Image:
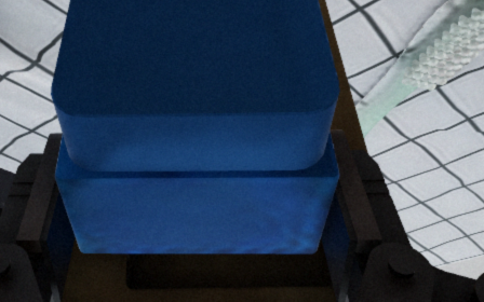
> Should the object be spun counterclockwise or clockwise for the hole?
Counterclockwise

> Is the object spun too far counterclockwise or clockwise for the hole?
Clockwise

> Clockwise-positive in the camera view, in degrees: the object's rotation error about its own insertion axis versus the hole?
2°

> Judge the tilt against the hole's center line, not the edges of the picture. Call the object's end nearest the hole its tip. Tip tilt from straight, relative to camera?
3° toward the camera.

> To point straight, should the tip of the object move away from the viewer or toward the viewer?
away

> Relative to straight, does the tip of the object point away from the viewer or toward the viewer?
toward

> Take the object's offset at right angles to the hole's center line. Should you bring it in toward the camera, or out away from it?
Out away from it

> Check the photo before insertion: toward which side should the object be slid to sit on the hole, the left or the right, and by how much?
The right, 12.5 mm

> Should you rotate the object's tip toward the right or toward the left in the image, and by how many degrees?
Toward the left, 2°

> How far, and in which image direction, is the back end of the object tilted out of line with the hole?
2° to the left

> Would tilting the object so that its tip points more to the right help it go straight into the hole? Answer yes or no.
no
